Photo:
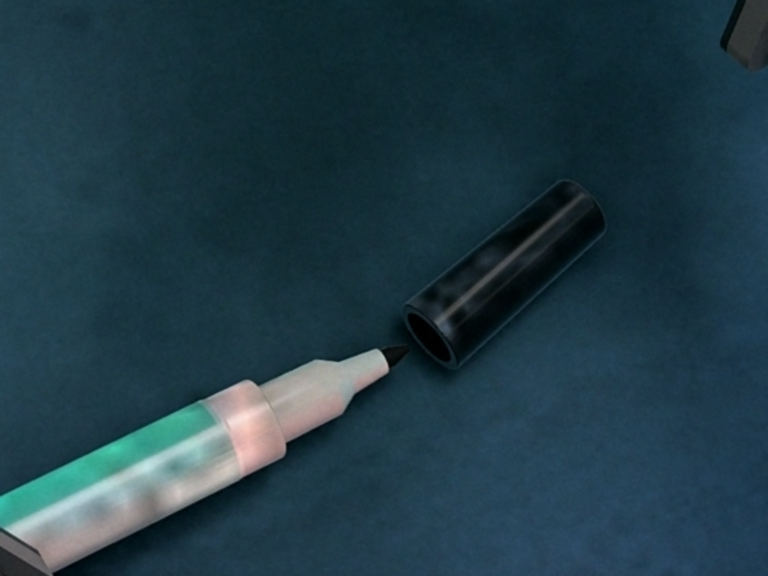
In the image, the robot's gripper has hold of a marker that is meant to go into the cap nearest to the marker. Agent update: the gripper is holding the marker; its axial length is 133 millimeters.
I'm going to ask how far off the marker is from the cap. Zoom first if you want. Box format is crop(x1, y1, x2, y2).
crop(280, 240, 510, 470)
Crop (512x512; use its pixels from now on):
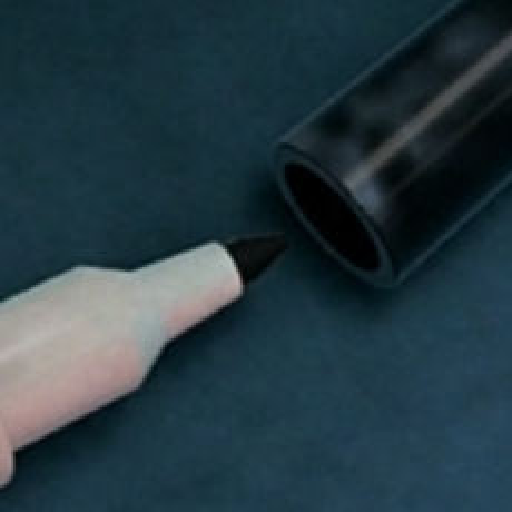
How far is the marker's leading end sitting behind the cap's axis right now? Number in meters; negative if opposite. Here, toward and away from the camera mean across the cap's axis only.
-0.002
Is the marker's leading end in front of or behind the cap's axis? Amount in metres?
in front, 0.002 m
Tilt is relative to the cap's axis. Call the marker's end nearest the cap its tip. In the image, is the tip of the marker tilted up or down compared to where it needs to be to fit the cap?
down
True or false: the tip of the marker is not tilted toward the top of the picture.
True
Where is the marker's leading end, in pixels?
(284, 240)
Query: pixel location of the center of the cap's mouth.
(332, 217)
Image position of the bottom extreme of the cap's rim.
(378, 271)
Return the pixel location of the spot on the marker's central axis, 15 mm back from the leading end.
(137, 312)
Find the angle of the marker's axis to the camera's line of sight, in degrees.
71°
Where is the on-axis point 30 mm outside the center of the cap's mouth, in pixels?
(79, 433)
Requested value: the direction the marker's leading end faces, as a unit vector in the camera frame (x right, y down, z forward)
[0.85, -0.41, 0.33]
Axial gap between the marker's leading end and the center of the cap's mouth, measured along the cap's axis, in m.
0.005 m
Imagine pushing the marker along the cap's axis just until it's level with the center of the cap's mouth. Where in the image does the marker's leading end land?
(328, 203)
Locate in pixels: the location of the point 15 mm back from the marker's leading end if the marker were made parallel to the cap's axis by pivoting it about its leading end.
(158, 348)
